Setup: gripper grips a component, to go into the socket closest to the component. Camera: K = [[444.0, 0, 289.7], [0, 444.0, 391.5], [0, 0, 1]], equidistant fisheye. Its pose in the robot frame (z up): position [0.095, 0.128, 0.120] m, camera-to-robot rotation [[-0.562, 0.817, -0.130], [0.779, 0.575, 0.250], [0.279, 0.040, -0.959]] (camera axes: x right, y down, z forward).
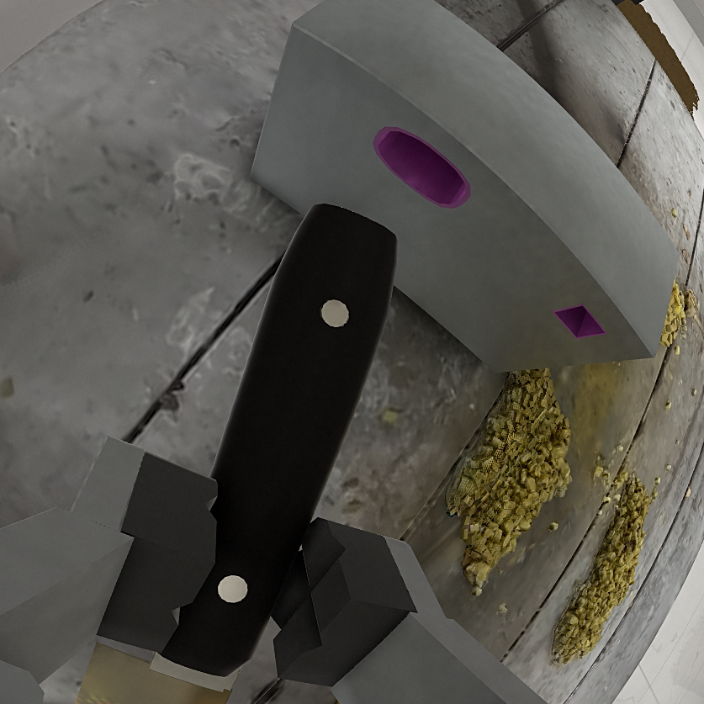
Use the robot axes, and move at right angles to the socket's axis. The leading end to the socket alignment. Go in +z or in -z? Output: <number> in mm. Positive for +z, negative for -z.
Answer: -2
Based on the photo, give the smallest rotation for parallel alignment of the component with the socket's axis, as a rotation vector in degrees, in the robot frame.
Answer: [0, 6, -12]
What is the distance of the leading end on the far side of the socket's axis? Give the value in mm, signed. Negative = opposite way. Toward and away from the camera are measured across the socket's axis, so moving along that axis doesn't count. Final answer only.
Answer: -3
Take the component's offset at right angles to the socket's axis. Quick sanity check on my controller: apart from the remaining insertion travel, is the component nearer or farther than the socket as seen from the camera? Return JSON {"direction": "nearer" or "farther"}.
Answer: {"direction": "nearer"}
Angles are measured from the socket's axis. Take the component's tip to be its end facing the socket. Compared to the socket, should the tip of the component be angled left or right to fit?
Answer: Right.
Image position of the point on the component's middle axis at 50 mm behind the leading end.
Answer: (246, 515)
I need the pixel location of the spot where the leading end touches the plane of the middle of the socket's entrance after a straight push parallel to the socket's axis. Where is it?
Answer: (413, 151)
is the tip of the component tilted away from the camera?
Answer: yes
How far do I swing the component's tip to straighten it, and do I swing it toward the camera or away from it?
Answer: 4°, toward the camera
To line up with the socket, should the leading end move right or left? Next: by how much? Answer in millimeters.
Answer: right, 3 mm
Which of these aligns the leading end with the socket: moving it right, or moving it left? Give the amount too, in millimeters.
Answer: right, 3 mm
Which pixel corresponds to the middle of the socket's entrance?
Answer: (421, 168)
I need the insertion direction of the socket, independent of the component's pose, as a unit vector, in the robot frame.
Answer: [-1.00, 0.00, 0.00]
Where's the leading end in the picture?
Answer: (358, 222)
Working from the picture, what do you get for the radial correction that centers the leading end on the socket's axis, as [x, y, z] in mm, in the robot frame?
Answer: [0.0, 3.6, -2.2]
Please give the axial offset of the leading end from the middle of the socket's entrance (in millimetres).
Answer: 21 mm
